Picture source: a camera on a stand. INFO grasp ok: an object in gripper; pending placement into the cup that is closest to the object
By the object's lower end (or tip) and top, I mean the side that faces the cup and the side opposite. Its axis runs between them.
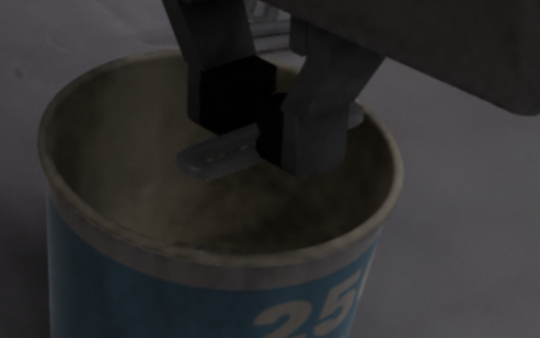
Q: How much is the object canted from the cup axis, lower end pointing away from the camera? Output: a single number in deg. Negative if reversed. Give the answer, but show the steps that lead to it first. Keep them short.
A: If it were straight, the object would be seen about 56° from end-on
It's seen about 64° from end-on
Its top leans 64 - 56 = 8° farther from the camera, so its lower end points closer to the camera
Final answer: -8
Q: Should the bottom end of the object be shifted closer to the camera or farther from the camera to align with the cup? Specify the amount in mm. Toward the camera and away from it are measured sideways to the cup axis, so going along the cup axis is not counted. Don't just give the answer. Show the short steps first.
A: Lower end at x=272, y=143, cup at x=222, y=144
Gap along the axis ≈ 5.9 mm
Pushed straight in, it lands at x=269, y=162
Its miss has a component of 10.4 px closer to the camera
Scale that way ≈ 2.18 px/mm
Offset = 10.4 / 2.18 = 4.8 mm
Final answer: farther, 4.8 mm
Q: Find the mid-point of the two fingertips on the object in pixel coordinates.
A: x=264, y=149
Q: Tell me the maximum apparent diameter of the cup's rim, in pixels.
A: 347 px
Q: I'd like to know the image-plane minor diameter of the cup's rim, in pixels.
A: 194 px
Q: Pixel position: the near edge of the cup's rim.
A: x=204, y=249
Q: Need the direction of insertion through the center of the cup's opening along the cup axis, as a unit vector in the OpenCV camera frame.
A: [-0.11, 0.81, 0.58]
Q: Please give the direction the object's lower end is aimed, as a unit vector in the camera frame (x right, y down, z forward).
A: [-0.02, 0.89, 0.46]
